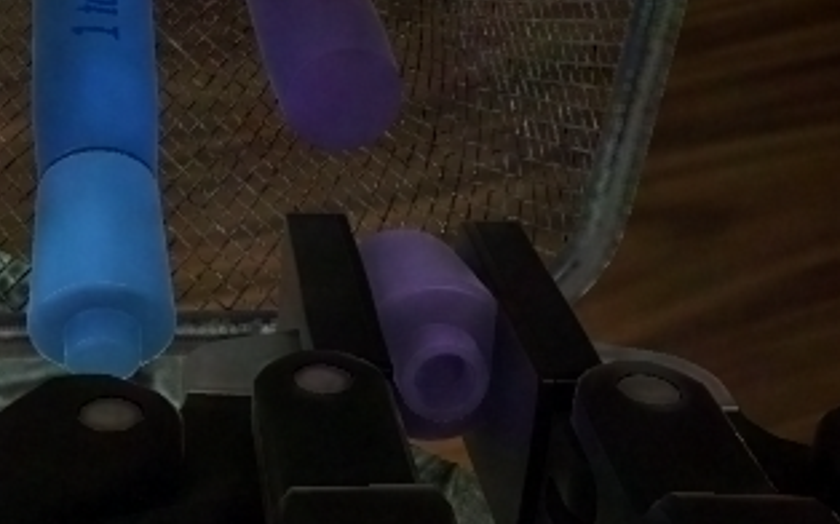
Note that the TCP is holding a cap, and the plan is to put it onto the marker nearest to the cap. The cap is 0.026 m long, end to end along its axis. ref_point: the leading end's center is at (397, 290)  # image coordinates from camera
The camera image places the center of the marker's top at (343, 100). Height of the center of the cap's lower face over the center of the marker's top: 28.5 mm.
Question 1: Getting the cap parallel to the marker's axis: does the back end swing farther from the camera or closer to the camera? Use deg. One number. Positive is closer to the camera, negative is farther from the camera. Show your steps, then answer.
Leading end at (397, 290)
20 mm back along its center line: (431, 359)
If it were straight, that would be at (433, 407)
The difference has a component of 41.1 px closer to the camera
At about 7.04 px/mm, that's 41.1 / 7.04 = 5.8 mm
Its back end leans asin(5.8 / 20) = 17° that way, so its leading end points farther from the camera
Answer: -17
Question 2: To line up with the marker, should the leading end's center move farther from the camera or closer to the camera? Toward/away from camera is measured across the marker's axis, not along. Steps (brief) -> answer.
Leading end at (397, 290), marker at (343, 100)
Gap along the axis ≈ 28.5 mm
Pushed straight on, it lands at (356, 158)
Its miss has a component of 58.5 px farther from the camera
Scale that way ≈ 6.39 px/mm
Offset = 58.5 / 6.39 = 9.2 mm
Answer: closer
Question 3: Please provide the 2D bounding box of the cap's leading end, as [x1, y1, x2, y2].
[329, 226, 465, 353]
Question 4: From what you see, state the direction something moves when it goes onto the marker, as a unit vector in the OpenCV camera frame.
[-0.05, -0.57, 0.82]
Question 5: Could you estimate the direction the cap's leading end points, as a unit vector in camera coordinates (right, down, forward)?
[-0.01, -0.30, 0.95]
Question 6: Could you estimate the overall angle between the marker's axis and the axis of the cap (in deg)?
17
